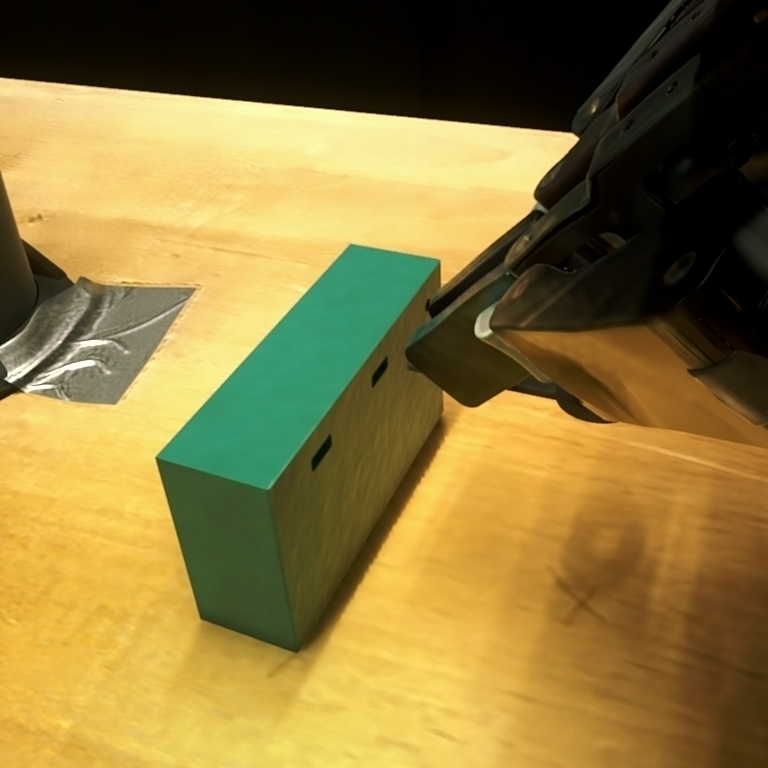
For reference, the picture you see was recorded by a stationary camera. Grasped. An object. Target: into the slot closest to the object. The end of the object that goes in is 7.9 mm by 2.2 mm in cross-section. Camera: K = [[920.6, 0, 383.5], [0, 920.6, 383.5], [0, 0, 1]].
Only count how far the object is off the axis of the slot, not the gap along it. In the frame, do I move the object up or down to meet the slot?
down
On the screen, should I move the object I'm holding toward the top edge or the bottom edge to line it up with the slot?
bottom
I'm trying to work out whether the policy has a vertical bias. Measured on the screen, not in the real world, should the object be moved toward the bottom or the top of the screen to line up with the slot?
Bottom
